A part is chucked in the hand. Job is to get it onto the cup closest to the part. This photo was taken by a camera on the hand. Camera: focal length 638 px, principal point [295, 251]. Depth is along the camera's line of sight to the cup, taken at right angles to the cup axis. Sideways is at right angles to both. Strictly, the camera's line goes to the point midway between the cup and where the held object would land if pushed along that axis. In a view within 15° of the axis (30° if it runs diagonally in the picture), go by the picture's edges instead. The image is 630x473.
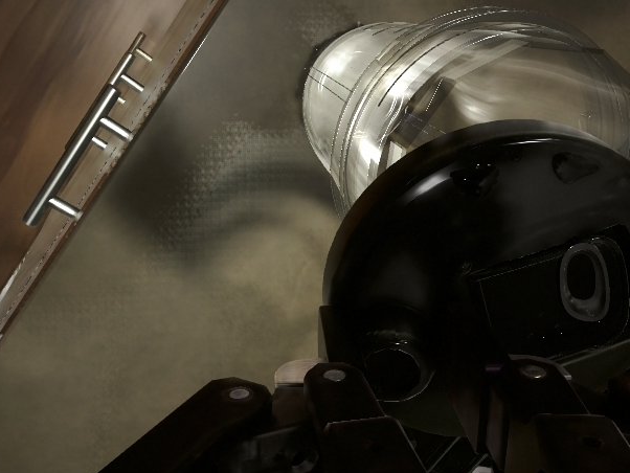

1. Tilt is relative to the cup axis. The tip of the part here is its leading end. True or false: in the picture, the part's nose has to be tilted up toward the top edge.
False

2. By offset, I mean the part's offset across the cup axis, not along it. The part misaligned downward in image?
Yes

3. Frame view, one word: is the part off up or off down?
down

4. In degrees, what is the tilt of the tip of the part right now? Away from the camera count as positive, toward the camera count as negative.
+2°

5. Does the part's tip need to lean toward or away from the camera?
It needs to lean toward the camera.

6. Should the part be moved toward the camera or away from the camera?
away from the camera

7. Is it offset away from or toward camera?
Toward

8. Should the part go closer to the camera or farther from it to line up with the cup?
Farther
